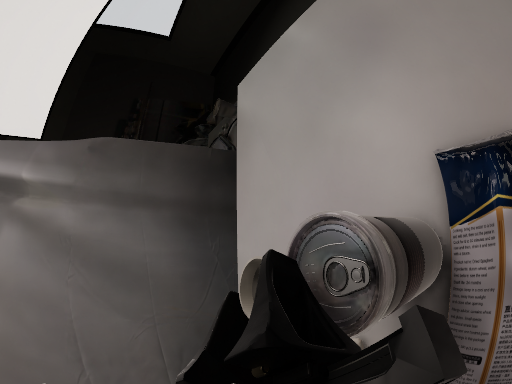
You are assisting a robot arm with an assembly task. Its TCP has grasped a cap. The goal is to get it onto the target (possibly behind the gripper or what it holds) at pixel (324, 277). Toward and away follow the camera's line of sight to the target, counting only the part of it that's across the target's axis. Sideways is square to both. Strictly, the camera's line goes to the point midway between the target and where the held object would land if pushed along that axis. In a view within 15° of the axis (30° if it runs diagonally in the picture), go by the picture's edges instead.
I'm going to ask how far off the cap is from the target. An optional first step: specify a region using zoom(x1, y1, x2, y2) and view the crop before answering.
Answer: zoom(220, 134, 470, 384)
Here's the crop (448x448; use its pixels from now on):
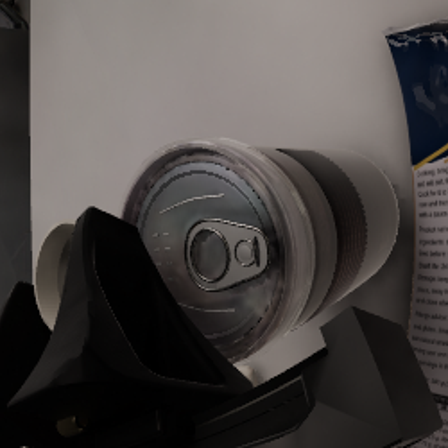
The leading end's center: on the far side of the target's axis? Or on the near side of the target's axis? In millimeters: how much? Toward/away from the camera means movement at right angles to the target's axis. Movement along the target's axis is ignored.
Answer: 32.8 mm to the far side
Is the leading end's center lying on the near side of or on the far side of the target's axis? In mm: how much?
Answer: 32.8 mm to the far side
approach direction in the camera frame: [0.86, 0.11, 0.50]
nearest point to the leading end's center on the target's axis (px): (153, 264)
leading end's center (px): (91, 278)
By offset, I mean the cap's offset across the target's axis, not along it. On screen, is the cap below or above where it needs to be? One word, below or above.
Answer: below
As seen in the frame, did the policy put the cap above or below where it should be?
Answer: Below
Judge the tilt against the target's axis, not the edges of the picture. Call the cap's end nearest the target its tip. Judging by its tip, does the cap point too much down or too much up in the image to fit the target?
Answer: down
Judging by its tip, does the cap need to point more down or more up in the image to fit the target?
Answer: up
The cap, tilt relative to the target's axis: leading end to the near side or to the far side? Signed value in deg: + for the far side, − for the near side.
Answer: 6
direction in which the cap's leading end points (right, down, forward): [0.81, 0.25, 0.53]
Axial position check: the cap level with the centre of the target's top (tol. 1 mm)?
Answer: no
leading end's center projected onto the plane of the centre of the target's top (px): (122, 273)
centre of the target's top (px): (187, 257)
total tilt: 9°
